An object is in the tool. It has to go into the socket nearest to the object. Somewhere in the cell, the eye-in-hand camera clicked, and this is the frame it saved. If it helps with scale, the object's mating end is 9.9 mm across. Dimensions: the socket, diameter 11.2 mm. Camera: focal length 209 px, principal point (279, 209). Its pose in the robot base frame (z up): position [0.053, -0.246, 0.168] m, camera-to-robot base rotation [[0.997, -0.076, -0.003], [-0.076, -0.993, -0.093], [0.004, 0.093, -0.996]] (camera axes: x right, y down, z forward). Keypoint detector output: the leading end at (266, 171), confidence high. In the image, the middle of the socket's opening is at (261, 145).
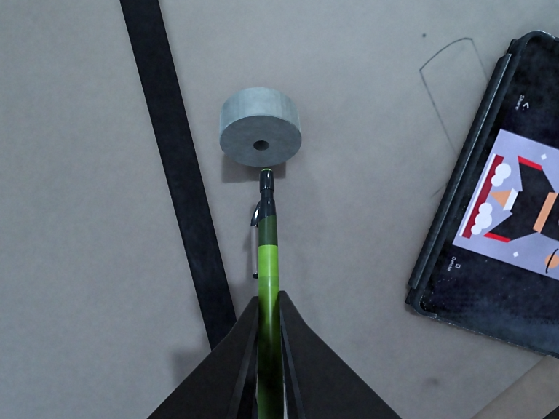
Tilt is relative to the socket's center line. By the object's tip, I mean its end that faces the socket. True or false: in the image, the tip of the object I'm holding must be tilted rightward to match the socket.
False
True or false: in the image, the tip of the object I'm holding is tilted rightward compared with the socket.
True
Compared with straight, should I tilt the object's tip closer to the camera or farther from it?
Closer to the camera.
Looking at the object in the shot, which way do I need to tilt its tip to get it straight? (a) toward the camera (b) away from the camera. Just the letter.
a
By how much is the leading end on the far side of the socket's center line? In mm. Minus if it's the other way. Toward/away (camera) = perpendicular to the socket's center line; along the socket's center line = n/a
2.1
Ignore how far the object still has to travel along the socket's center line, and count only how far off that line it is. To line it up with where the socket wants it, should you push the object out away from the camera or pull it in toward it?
Pull in
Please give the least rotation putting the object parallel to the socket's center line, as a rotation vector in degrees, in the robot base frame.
[4, 1, 1]
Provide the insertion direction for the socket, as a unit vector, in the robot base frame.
[0.00, 0.91, -0.42]
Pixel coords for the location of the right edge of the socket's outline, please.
(269, 145)
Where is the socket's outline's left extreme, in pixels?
(253, 145)
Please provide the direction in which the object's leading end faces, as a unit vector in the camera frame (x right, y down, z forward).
[-0.04, -0.91, 0.41]
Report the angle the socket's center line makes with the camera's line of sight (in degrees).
53.1
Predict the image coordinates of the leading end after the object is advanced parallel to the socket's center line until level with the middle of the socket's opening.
(265, 147)
